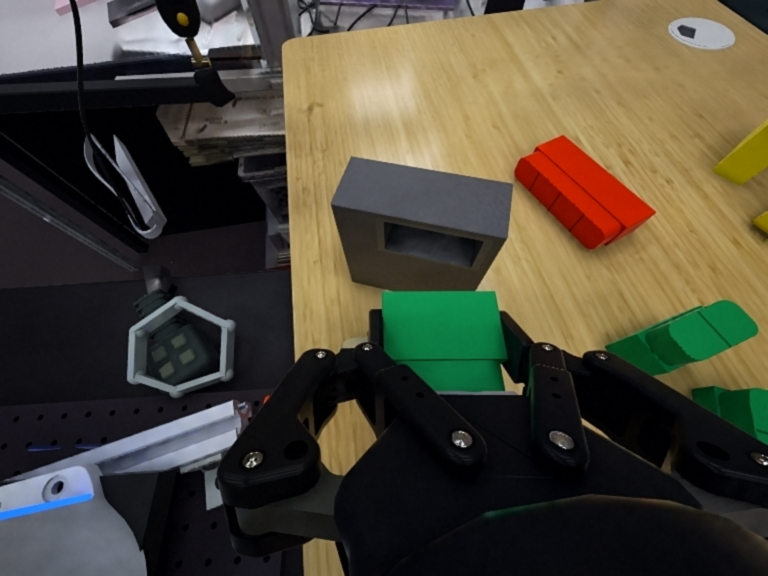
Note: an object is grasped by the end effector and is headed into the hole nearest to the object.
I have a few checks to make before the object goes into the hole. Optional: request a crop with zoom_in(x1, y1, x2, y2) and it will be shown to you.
zoom_in(310, 120, 620, 430)
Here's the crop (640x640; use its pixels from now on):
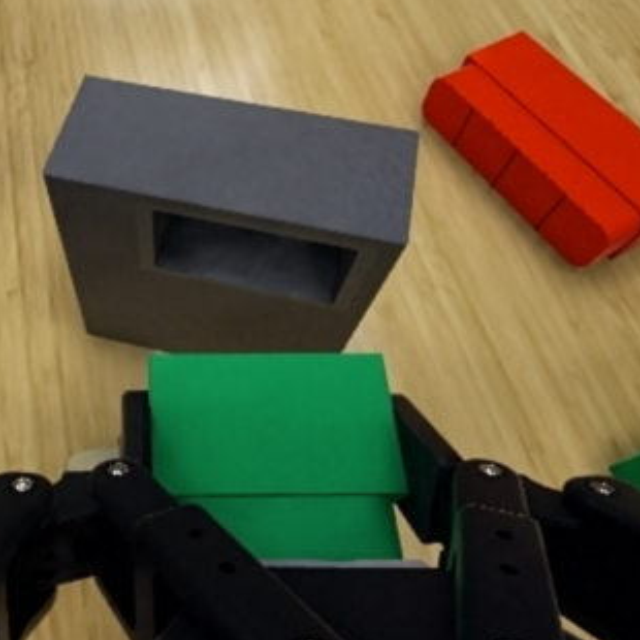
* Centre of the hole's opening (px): (247,259)
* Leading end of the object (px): (256,377)
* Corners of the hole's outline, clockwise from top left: (152,209), (359,250), (333,304), (154,267)
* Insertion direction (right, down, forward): [0.26, -0.87, 0.41]
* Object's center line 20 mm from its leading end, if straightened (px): (243,442)
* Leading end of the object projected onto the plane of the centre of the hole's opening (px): (282,255)
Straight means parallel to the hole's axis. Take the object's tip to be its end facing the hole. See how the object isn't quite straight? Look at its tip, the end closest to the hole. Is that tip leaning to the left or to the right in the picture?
Left
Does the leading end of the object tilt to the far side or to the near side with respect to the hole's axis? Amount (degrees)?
1 degree to the far side
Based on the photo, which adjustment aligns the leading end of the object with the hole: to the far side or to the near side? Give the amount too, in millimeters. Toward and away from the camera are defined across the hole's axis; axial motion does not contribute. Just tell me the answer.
6.2 mm to the far side
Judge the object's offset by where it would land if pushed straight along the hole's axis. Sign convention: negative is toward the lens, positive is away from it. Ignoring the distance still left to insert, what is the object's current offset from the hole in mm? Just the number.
-6.2
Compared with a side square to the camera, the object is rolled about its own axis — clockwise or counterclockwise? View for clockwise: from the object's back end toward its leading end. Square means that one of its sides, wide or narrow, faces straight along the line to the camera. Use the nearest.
Clockwise
